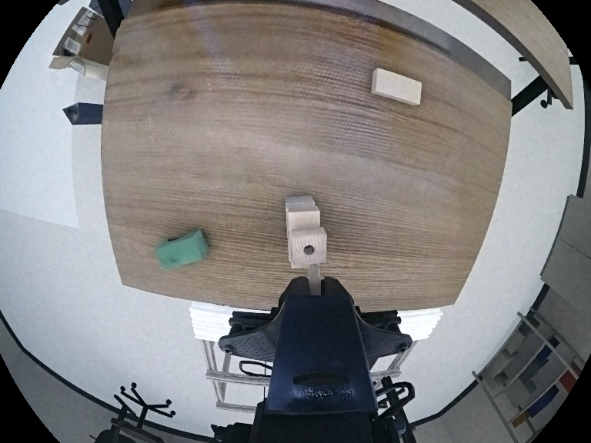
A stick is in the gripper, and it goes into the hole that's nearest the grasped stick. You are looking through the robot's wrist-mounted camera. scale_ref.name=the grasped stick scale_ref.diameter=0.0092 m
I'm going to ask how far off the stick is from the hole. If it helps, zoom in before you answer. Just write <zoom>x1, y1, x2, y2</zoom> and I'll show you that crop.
<zoom>260, 210, 360, 310</zoom>
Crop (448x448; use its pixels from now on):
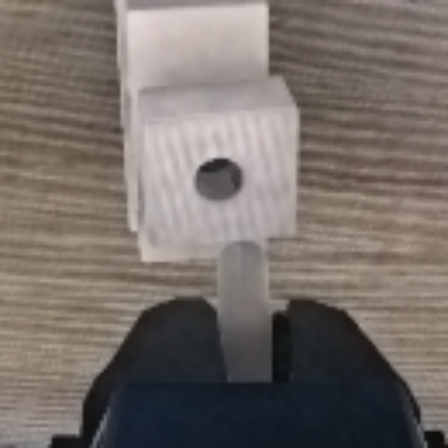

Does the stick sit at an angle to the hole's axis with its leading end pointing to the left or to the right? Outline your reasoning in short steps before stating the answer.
Leading end at (242, 259)
30 mm back along its center line: (245, 360)
If it were straight, that would be at (268, 357)
The difference has a component of 23.0 px to the left
At about 6.2 px/mm, that's 23.0 / 6.2 = 3.7 mm
Its rear end leans asin(3.7 / 30) = 7° that way, so its leading end points to the right
Answer: Right

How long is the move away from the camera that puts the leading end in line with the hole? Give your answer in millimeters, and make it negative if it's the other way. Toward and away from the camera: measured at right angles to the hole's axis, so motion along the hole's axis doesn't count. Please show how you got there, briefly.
Leading end at (242, 259), hole at (219, 181)
Gap along the axis ≈ 16.0 mm
Pushed straight in, it lands at (231, 217)
Its miss has a component of 38.0 px further from the camera
Scale that way ≈ 4.33 px/mm
Offset = 38.0 / 4.33 = 8.8 mm
Answer: -8.8
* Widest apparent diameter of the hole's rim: 49 px
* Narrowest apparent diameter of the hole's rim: 42 px
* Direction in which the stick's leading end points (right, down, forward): [0.06, -0.36, 0.93]
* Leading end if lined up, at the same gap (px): (229, 222)
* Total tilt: 7 degrees
